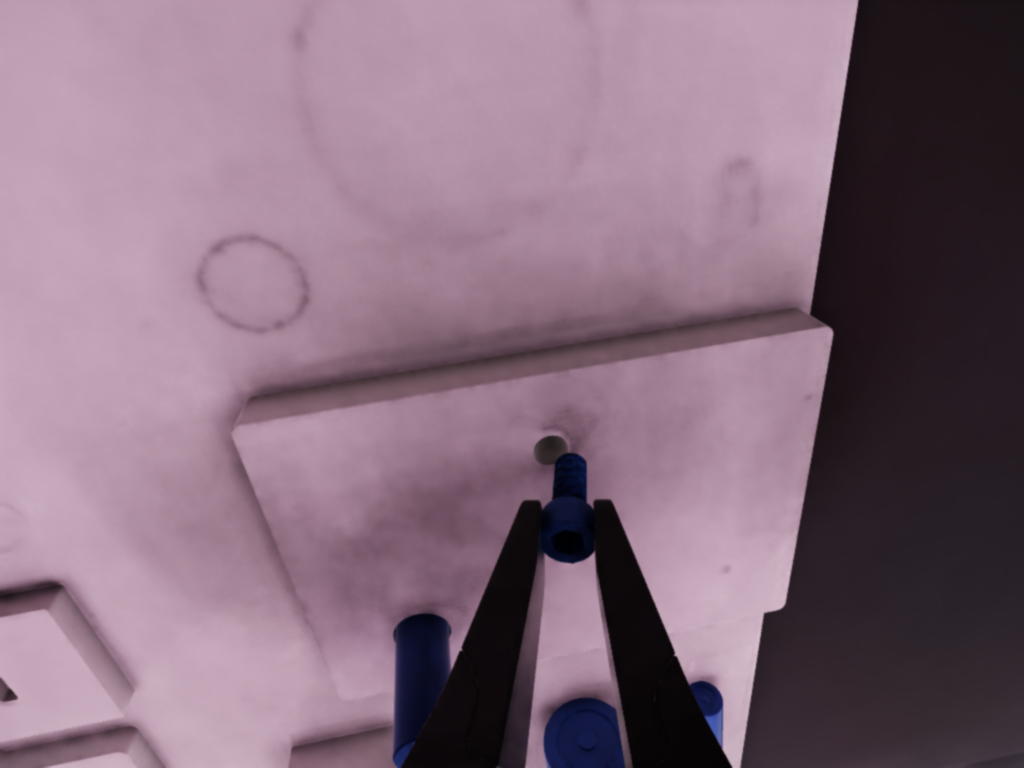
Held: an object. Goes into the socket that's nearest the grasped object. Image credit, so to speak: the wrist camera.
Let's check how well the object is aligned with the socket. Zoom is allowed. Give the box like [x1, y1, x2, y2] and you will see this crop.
[470, 400, 640, 570]
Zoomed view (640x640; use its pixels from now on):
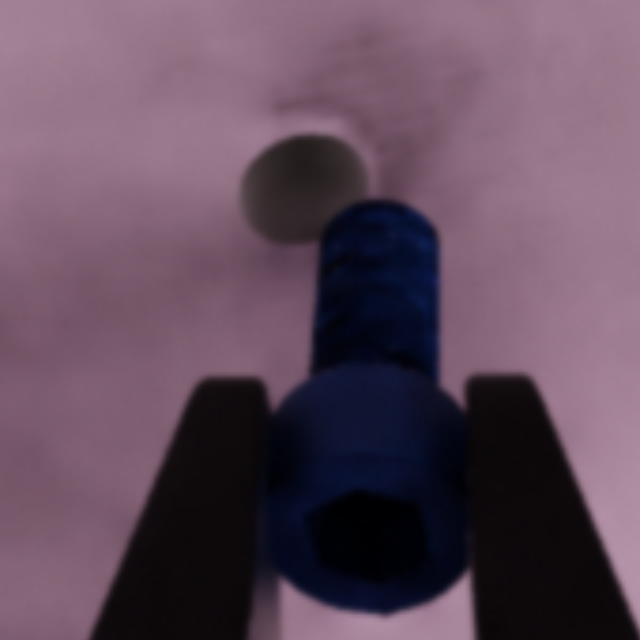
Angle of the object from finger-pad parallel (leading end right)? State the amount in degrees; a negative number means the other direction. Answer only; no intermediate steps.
1
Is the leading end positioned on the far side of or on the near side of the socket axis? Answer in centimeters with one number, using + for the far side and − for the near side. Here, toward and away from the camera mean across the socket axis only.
0.38
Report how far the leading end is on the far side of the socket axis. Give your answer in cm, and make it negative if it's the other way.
0.38
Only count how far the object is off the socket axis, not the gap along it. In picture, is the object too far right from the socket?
Yes
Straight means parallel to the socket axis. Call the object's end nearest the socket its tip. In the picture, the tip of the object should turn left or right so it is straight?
left
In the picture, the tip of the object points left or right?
right
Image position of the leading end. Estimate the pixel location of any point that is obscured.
(379, 243)
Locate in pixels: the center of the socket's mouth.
(304, 190)
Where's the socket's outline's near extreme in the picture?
(284, 140)
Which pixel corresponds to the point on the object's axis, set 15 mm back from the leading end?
(373, 387)
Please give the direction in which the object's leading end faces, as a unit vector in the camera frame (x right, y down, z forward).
[0.11, -0.48, 0.87]
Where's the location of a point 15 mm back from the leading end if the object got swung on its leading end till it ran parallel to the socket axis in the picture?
(436, 384)
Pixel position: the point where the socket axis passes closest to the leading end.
(315, 220)
